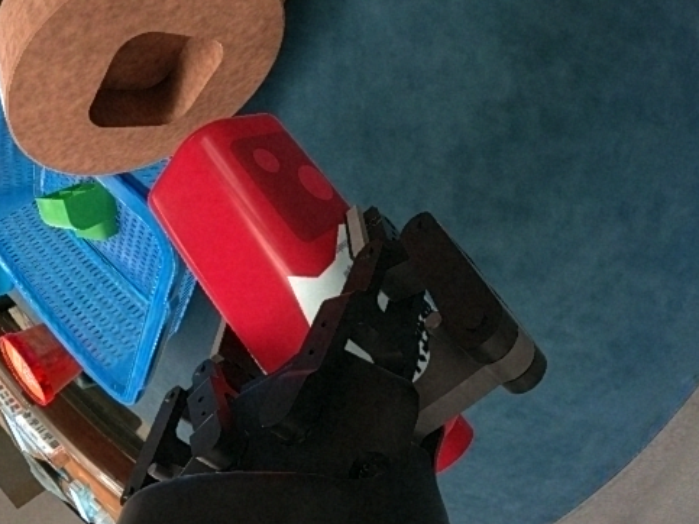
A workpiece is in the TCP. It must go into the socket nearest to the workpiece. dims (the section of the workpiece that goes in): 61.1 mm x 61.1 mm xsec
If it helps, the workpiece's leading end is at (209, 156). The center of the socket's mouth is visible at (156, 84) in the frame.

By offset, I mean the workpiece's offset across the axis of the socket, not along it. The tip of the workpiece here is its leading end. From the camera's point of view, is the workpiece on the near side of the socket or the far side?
The far side.
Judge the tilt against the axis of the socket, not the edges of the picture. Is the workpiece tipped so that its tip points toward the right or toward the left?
Its tip points toward the left.
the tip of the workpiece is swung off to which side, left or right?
left
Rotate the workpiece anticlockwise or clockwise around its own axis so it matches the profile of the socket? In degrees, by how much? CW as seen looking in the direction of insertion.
0°
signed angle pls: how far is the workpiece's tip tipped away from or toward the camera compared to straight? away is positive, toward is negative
-4°
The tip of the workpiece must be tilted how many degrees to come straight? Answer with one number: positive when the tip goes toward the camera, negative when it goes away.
-4°
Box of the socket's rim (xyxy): [80, 27, 234, 128]
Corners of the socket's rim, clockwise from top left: (128, 27), (234, 43), (178, 125), (80, 128)
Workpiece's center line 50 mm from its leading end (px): (272, 241)
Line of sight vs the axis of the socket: 53°
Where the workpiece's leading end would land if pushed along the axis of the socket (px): (172, 94)
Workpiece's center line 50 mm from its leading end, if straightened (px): (263, 245)
